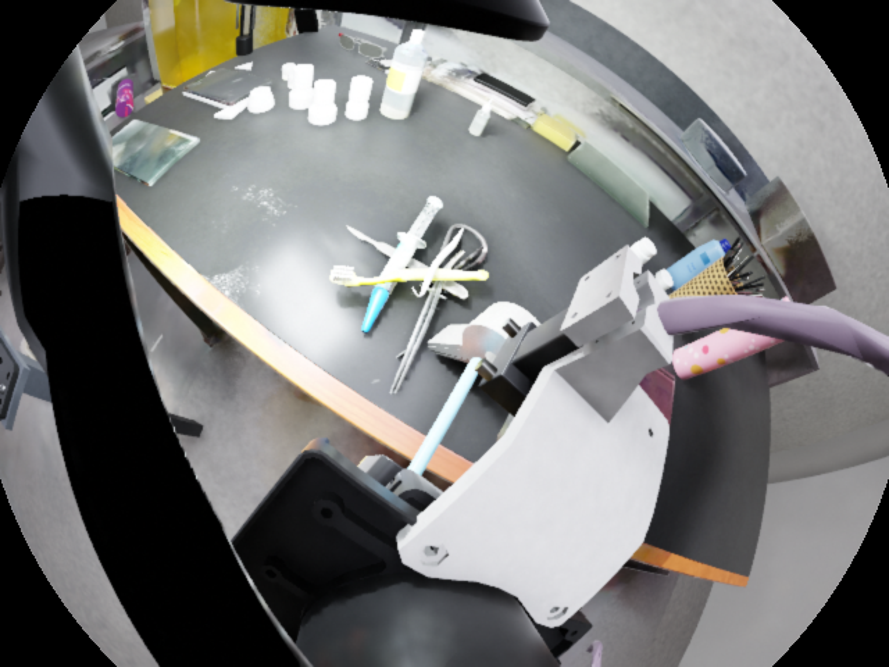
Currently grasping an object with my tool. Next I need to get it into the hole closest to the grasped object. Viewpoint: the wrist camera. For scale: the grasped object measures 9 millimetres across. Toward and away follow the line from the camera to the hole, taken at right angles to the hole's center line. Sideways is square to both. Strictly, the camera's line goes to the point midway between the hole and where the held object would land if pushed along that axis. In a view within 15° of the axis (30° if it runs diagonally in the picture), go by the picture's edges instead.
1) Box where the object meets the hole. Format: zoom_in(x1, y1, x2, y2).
zoom_in(410, 330, 550, 470)
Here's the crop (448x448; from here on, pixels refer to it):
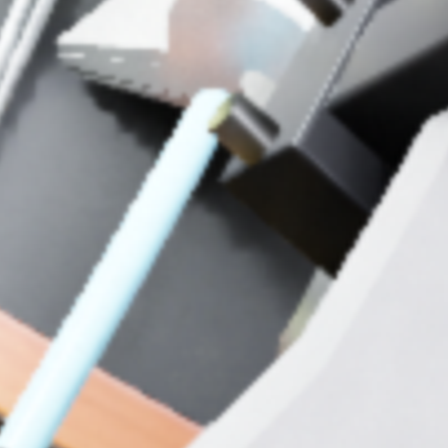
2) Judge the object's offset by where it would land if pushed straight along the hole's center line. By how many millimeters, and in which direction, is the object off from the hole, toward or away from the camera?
4.0 mm away from the camera
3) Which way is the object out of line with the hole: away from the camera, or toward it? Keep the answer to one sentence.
It is out of line away from the camera.
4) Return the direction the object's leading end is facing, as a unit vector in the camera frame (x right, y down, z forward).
[0.42, -0.57, 0.71]
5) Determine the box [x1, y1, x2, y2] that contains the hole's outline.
[241, 71, 289, 120]
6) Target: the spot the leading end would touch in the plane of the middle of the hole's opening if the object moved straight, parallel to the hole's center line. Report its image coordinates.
[237, 80]
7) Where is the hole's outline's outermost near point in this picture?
[277, 85]
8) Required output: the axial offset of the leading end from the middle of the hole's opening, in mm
7.3 mm
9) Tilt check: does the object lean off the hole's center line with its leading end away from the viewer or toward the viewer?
away
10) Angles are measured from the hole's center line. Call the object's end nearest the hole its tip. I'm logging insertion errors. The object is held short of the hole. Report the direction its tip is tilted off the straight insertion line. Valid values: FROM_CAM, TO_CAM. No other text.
FROM_CAM
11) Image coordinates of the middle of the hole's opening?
[265, 96]
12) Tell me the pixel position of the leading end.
[216, 100]
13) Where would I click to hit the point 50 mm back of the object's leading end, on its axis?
[123, 268]
